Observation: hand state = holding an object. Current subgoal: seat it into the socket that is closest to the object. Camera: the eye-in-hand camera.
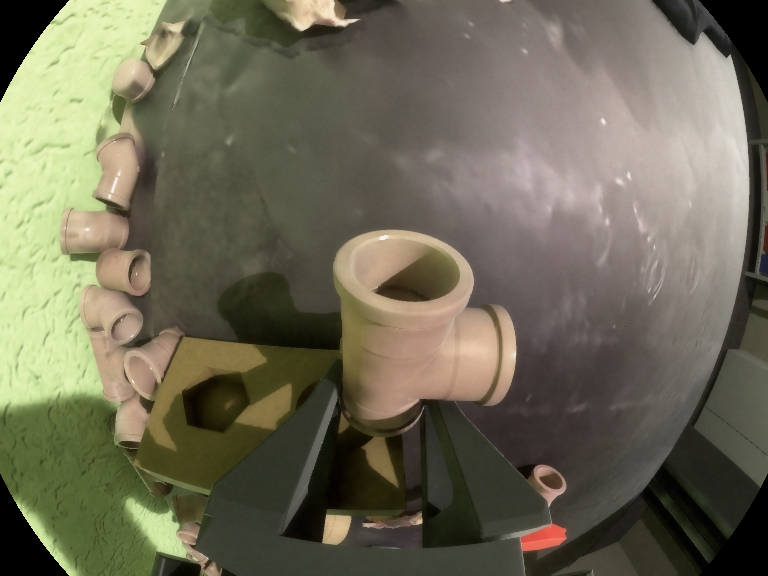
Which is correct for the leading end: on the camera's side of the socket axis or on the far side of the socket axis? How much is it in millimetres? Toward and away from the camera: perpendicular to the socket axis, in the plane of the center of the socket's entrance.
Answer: Camera's side, 1 mm

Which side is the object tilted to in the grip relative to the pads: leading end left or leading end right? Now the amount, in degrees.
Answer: Left, 2°

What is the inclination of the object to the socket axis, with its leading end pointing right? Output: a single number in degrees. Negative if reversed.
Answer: 0

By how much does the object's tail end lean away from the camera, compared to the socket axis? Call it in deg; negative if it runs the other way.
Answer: 0
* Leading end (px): [381, 399]
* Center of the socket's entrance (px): [338, 411]
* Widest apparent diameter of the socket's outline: 87 px
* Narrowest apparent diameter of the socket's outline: 77 px
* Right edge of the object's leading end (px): [423, 399]
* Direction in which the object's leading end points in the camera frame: [-0.09, 0.76, 0.64]
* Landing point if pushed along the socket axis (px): [378, 415]
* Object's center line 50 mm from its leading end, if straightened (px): [395, 316]
